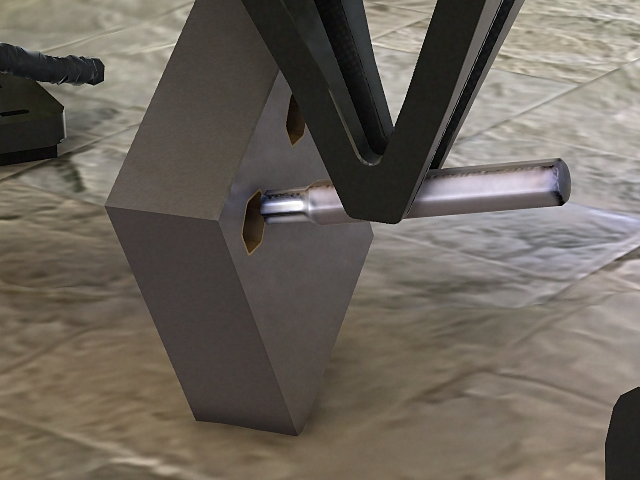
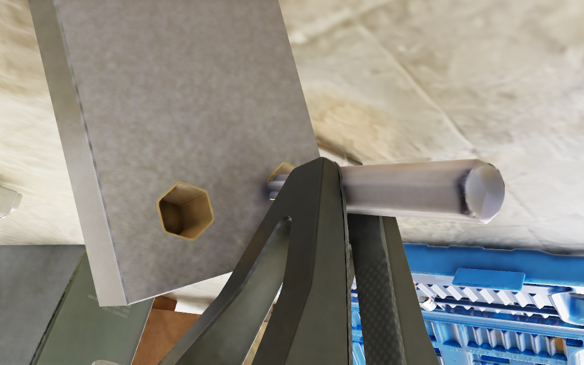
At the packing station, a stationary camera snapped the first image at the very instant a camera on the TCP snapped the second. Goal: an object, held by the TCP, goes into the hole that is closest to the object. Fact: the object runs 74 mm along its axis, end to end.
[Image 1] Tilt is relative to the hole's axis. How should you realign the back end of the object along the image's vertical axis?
Tilt it down
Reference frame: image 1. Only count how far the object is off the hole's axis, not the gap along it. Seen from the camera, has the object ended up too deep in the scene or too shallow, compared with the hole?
Too deep
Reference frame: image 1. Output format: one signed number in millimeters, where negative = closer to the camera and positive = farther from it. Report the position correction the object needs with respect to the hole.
-3.1
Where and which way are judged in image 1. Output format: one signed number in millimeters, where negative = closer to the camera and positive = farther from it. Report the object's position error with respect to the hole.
3.1
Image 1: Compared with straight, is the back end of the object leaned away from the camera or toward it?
Toward the camera
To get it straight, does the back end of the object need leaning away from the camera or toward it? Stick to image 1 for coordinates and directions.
Away from the camera
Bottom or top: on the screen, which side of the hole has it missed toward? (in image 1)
top
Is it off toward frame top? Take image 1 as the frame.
Yes
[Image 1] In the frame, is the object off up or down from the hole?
up
